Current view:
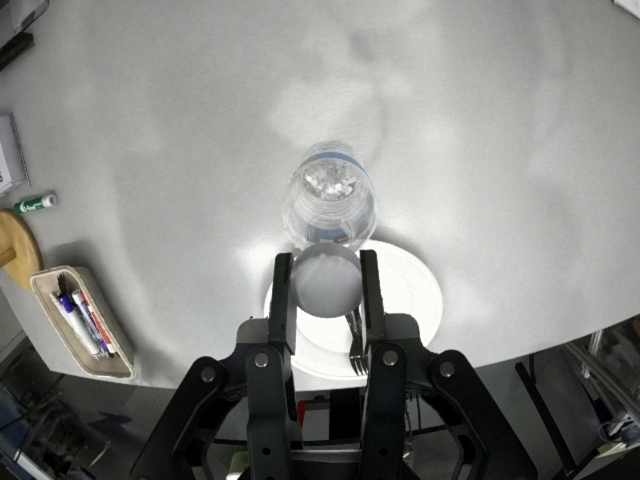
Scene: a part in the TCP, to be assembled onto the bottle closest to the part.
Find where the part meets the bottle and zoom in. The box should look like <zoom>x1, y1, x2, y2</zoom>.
<zoom>250, 190, 380, 320</zoom>
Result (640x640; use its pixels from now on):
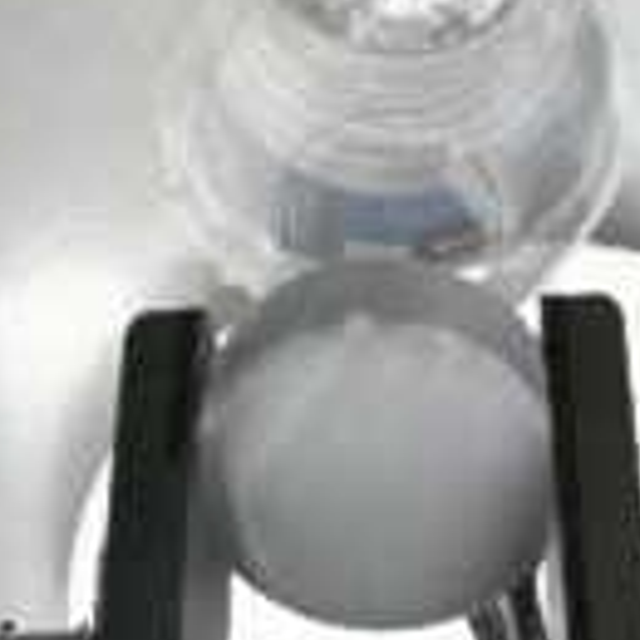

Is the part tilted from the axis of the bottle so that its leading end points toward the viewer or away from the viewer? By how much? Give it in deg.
Toward, 1 degree

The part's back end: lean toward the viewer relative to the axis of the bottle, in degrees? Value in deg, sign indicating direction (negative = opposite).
-1

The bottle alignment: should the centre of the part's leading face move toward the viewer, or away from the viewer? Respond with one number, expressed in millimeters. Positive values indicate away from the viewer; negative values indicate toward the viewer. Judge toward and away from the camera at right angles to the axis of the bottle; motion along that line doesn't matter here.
-1.5

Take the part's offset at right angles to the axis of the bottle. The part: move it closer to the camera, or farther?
Closer
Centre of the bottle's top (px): (387, 267)
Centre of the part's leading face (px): (382, 411)
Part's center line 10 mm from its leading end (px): (378, 476)
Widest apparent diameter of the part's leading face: 352 px
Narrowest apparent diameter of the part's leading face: 301 px
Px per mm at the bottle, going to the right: 10.2
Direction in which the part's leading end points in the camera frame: [0.05, -0.42, 0.91]
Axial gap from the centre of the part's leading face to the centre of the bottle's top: 25.5 mm
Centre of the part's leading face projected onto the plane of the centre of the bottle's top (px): (387, 281)
